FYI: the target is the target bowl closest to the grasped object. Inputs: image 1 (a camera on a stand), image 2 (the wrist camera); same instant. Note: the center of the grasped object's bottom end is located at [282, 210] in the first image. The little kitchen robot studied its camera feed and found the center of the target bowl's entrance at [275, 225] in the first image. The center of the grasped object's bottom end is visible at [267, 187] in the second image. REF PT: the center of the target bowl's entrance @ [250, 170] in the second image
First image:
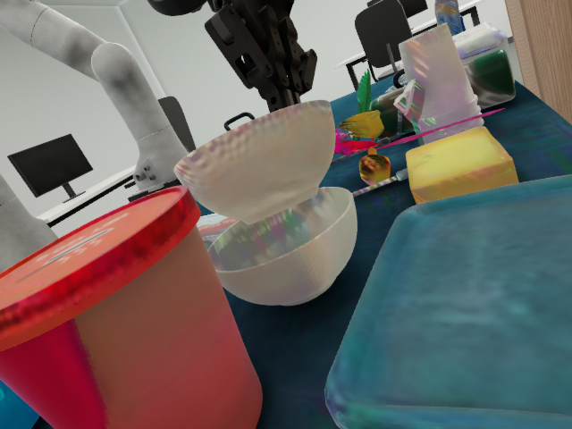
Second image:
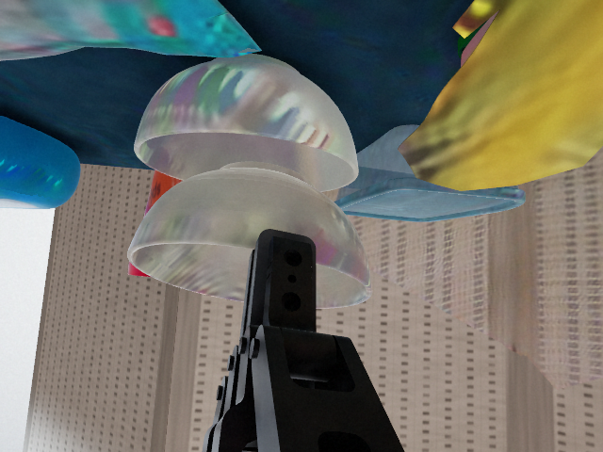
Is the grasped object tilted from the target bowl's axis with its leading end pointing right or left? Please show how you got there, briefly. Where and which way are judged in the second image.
Leading end at [267, 187]
30 mm back along its center line: [258, 236]
If it were straight, that would be at [264, 239]
The difference has a component of 6.4 px left
At about 1.83 px/mm, that's 6.4 / 1.83 = 3.5 mm
Its tail end leans asin(3.5 / 30) = 7° that way, so its leading end points right
Answer: Right
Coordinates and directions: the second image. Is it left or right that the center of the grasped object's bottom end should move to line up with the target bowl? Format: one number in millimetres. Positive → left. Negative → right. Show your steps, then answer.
Leading end at [267, 187], target bowl at [250, 170]
Gap along the axis ≈ 9.4 mm
Pushed straight in, it lands at [269, 171]
Its miss has a component of 18.7 px right
Scale that way ≈ 1.76 px/mm
Offset = 18.7 / 1.76 = 10.6 mm
Answer: 10.6
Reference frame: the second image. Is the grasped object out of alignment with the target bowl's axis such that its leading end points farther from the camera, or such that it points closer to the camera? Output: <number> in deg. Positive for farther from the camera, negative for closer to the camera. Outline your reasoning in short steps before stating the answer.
If it were straight, the grasped object would be seen about 78° from end-on
It's seen about 63° from end-on
Its tail end leans 78 - 63 = 15° closer to the camera, so its leading end points farther from the camera
Answer: 15
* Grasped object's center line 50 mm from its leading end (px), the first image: [254, 148]
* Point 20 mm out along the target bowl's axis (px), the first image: [264, 202]
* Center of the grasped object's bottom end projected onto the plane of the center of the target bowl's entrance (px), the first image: [288, 221]
